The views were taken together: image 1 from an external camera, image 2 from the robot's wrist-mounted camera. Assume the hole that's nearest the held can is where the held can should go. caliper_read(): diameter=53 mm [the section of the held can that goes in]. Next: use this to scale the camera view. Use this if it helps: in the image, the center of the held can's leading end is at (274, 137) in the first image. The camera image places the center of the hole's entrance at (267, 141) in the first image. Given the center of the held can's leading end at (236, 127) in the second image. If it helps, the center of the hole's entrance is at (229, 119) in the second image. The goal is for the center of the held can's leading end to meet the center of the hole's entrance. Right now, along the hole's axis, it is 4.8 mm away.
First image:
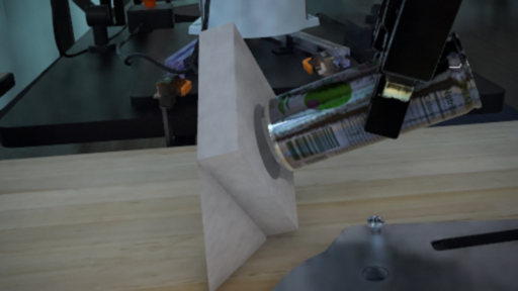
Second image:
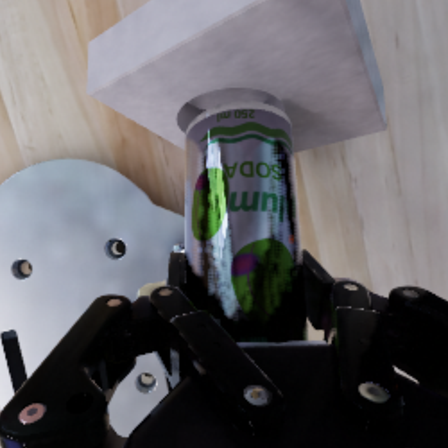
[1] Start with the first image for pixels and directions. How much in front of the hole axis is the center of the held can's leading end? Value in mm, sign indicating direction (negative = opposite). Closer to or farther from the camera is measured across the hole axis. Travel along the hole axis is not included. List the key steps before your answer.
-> The first image: leading end at (274, 137), hole at (267, 141)
The second image: leading end at (236, 127), hole at (229, 119)
Let g be the gap along the axis, d the offset away from the first image's camera, and s the offset downward in the first image
s ≈ -1.9 mm
In the first image it looks 5.4 mm out along the axis: 0.97 g + 0.25 d = 5.4
In the second image it looks 3.7 mm across the axis (right is positive): 0.89 d - 0.45 s = 3.7
Solving: g = 4.7 mm, d = 3.2 mm
=> -3.2
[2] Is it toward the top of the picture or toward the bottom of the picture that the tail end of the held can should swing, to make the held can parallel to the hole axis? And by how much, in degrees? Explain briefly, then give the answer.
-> Leading end at (274, 137)
50 mm back along its center line: (341, 113)
If it were straight, that would be at (343, 120)
The difference has a component of 7.0 px toward the top of the picture
At about 1.47 px/mm, that's 7.0 / 1.47 = 4.8 mm
Its tail end leans asin(4.8 / 50) = 6° that way, so its leading end points toward the bottom of the picture
=> 6° down
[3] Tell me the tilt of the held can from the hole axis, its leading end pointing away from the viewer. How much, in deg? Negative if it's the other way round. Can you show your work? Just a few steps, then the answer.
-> If it were straight, the held can would be seen about 76° from end-on
It's seen about 74° from end-on
Its tail end leans 76 - 74 = 2° toward the viewer, so its leading end points away from the viewer
=> 2
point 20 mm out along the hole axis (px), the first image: (294, 135)
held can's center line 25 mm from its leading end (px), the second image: (238, 172)
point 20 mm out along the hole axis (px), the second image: (230, 156)
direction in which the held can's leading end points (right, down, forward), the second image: [0.01, -0.97, 0.23]
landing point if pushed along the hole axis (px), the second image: (236, 118)
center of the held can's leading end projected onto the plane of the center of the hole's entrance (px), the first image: (268, 138)
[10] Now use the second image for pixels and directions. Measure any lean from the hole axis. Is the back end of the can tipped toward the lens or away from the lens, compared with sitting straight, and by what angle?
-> Toward the lens, 6°
